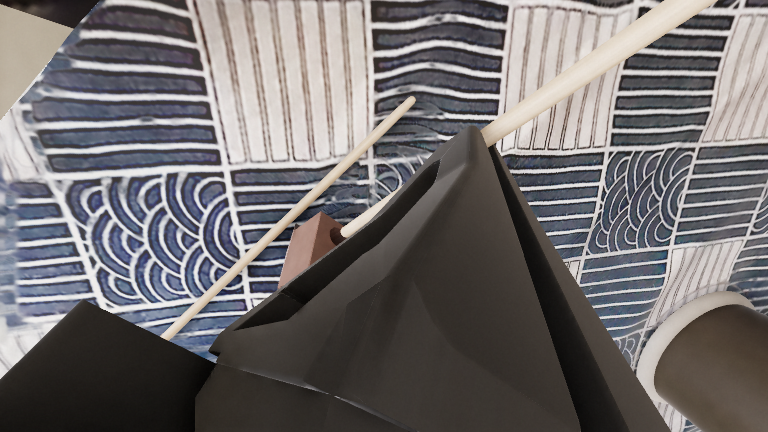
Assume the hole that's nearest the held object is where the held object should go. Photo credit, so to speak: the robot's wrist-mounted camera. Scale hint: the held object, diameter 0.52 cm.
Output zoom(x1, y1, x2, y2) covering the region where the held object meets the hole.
zoom(300, 190, 400, 290)
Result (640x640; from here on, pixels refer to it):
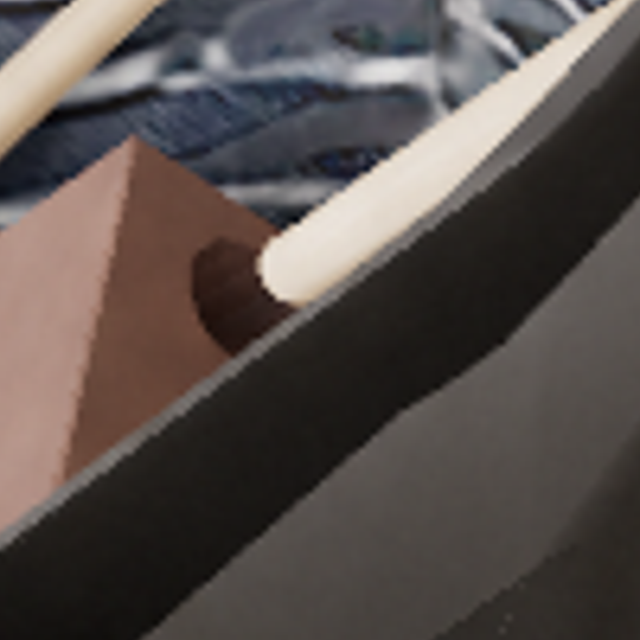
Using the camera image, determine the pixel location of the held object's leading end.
(289, 272)
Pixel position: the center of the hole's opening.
(244, 302)
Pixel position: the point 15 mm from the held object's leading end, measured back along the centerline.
(395, 201)
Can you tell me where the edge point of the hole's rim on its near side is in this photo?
(204, 328)
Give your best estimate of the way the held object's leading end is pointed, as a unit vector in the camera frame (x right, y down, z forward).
[-0.57, 0.36, 0.74]
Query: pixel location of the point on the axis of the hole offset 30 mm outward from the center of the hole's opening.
(529, 123)
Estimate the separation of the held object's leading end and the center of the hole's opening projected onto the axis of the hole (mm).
8.3 mm
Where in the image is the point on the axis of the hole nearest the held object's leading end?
(317, 257)
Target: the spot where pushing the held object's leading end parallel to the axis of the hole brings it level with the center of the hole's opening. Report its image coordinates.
(215, 319)
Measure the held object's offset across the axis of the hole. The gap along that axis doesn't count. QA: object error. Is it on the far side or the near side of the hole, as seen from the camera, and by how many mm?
Near side, 3.9 mm
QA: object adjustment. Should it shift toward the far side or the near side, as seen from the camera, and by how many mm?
Far side, 3.9 mm
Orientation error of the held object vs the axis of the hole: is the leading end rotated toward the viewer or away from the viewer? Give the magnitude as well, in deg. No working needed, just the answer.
Away, 16.4 degrees
